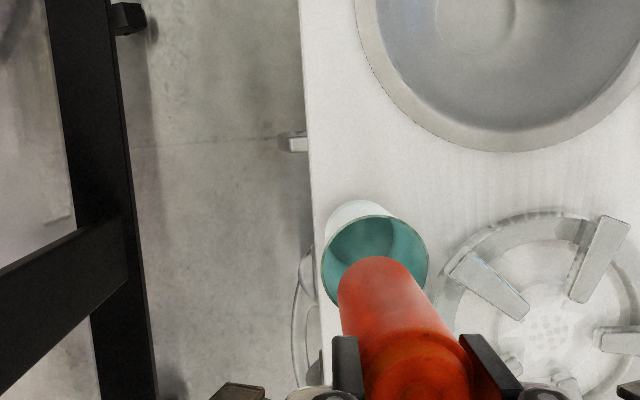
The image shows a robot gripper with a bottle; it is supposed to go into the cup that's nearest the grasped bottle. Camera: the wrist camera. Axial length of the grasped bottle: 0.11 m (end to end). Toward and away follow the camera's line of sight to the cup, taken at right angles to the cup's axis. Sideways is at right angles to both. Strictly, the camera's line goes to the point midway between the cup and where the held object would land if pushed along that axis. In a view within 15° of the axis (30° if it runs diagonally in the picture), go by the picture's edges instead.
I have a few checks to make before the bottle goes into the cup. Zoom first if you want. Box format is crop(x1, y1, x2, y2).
crop(230, 120, 510, 400)
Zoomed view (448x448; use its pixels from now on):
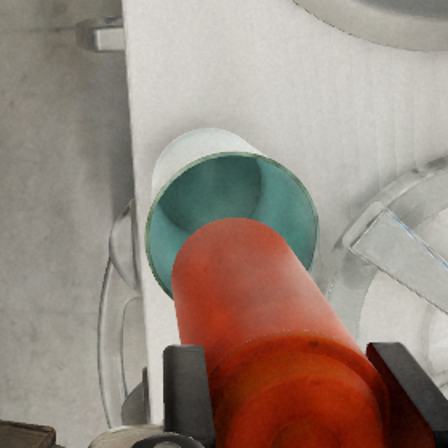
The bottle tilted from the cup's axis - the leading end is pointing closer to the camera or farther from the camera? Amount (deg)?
farther, 1 deg
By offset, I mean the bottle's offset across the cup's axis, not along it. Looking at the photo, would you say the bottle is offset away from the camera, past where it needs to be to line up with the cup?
Yes
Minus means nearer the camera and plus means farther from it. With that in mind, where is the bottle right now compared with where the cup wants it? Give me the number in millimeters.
+10.2 mm
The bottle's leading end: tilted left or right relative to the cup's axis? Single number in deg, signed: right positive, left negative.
0
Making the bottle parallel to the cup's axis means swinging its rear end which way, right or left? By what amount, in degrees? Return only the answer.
0 deg
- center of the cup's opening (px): [232, 238]
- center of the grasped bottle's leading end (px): [234, 278]
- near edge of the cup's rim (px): [201, 161]
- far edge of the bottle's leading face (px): [256, 333]
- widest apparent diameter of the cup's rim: 168 px
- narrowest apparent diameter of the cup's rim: 160 px
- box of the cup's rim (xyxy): [148, 155, 316, 317]
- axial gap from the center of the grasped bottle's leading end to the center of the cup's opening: 1.0 mm
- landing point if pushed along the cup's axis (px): [233, 276]
